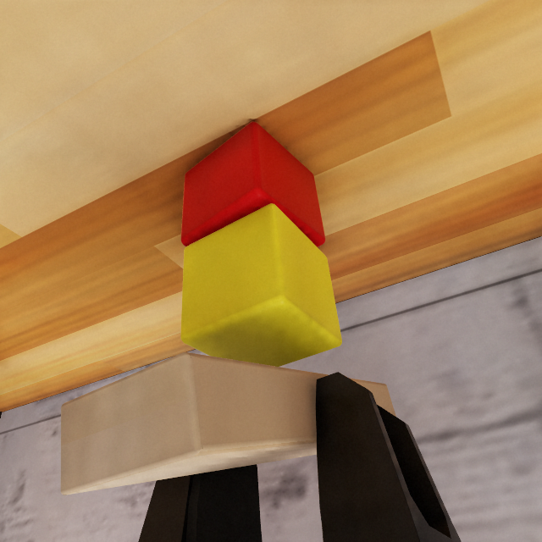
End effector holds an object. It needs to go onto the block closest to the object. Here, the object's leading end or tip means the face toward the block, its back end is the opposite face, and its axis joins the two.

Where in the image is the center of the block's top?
[264, 344]

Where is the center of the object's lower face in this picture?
[268, 390]

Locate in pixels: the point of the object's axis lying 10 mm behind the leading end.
[277, 434]

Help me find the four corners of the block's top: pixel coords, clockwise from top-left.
[176, 343], [283, 299], [346, 346], [251, 378]

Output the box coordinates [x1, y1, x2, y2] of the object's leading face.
[57, 349, 386, 408]

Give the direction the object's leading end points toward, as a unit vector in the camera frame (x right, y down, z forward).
[-0.21, -0.89, 0.41]

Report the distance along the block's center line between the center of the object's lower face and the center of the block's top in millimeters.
10.9 mm

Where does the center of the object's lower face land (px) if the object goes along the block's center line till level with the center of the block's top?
[264, 348]

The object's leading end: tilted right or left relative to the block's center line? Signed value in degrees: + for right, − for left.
-8

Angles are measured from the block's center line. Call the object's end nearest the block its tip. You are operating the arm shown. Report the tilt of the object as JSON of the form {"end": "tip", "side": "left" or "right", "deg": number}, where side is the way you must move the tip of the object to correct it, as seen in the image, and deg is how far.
{"end": "tip", "side": "right", "deg": 8}

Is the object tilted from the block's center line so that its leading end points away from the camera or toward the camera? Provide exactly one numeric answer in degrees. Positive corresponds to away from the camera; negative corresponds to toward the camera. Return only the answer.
-10

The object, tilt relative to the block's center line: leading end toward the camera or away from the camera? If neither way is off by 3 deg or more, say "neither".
Toward

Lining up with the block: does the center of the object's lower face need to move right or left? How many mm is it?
Right, 0.1 mm

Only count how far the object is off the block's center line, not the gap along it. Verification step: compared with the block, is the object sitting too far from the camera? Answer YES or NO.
YES

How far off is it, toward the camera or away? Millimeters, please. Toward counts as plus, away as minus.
-2.1 mm
